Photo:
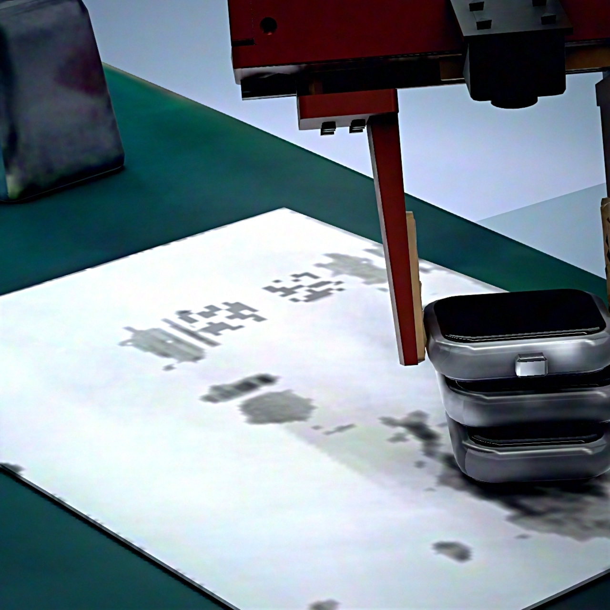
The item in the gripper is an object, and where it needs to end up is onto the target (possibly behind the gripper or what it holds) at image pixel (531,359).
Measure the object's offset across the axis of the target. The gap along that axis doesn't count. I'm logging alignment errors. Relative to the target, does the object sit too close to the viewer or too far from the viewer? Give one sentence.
It sits too close to the viewer.
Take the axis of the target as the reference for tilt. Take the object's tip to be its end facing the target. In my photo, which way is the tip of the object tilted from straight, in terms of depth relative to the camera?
Toward the camera
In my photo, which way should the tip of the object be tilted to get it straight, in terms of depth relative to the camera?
Away from the camera
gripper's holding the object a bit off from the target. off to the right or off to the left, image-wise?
to the left
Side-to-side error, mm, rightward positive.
-3.3 mm
